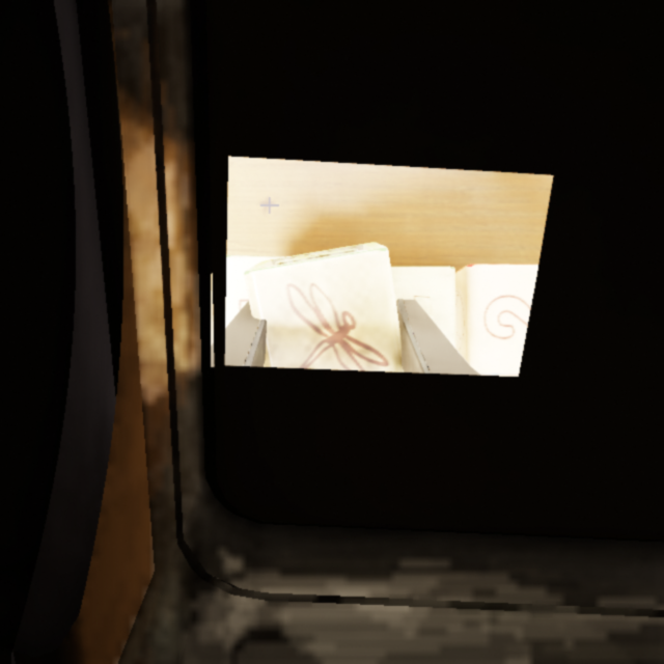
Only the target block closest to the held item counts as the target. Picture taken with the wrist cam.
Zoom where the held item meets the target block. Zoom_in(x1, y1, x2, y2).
zoom_in(120, 120, 480, 480)
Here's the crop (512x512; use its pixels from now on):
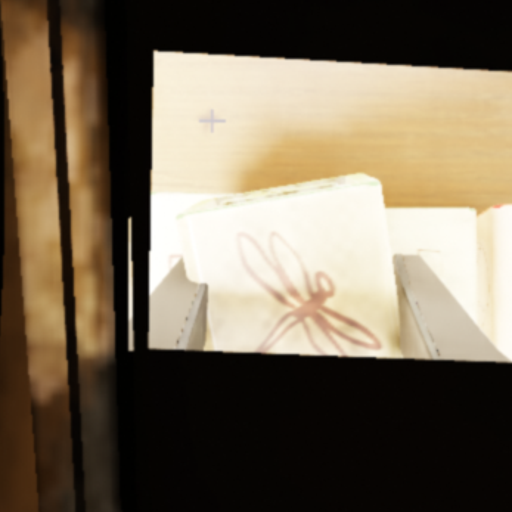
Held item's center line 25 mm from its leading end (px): (294, 294)
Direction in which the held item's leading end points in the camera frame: [-0.01, -0.20, 0.98]
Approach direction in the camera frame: [-0.01, 0.05, 1.00]
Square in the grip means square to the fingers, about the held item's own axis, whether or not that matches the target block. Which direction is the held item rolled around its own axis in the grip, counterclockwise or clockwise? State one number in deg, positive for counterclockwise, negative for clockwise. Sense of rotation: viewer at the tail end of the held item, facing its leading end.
+12.0
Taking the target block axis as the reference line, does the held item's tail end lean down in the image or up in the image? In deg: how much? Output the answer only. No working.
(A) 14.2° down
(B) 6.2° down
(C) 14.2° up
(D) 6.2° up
A
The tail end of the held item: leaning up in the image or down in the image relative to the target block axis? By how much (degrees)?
Down, 14.2°
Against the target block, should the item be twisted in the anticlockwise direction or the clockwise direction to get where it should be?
clockwise
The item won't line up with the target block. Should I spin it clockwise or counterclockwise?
Spin it 11.2° clockwise.
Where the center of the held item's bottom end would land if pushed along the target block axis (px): (294, 270)
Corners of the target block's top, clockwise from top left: (148, 189), (300, 193), (296, 353), (142, 349)
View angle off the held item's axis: 9.1°
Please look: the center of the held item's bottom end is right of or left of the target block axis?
Right
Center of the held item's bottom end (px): (294, 268)
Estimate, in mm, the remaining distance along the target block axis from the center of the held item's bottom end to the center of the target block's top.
Can't tell exactly from nearly end-on: about 0 to 8 mm. A look from the side would help.
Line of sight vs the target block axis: 7.3°
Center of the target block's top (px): (221, 271)
